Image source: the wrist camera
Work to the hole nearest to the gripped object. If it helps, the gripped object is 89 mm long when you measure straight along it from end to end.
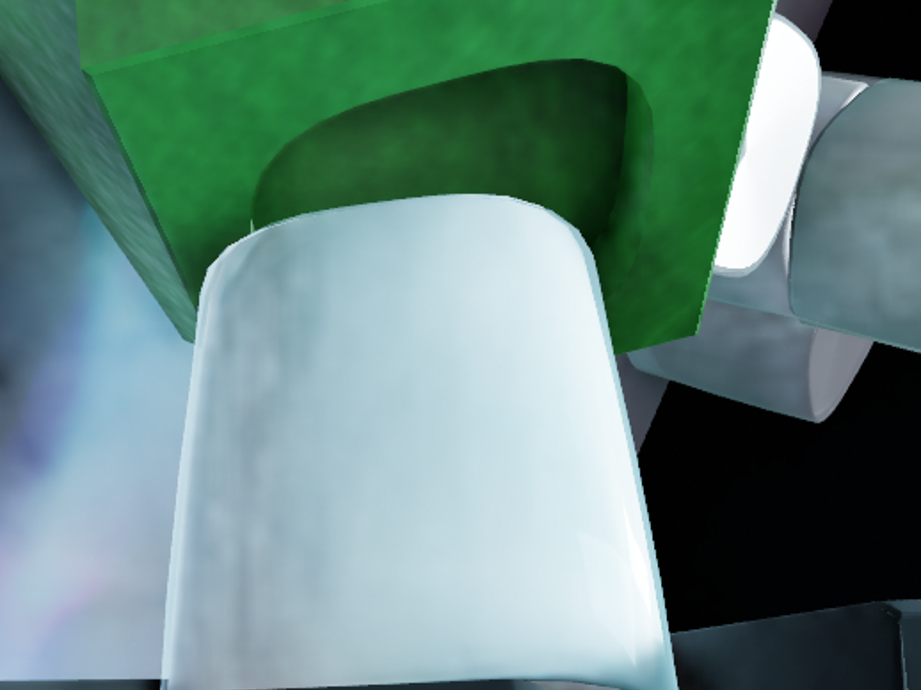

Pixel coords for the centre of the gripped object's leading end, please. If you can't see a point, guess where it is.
x=406, y=341
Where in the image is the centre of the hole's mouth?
x=459, y=241
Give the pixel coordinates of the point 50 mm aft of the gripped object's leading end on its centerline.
x=417, y=556
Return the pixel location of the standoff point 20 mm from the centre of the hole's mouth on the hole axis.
x=486, y=320
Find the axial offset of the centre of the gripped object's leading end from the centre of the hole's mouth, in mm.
9.7 mm
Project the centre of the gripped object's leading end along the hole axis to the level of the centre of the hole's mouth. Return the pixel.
x=396, y=304
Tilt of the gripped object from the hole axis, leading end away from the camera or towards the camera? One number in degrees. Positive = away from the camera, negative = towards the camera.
8
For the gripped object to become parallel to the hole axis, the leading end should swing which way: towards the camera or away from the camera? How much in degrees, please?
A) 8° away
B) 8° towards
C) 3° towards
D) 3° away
B
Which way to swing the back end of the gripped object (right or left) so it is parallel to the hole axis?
right
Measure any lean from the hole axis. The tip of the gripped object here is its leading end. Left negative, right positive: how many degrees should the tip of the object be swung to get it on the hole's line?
-9°
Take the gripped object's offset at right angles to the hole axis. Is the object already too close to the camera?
No
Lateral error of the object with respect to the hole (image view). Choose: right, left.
Left
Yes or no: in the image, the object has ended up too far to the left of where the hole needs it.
Yes
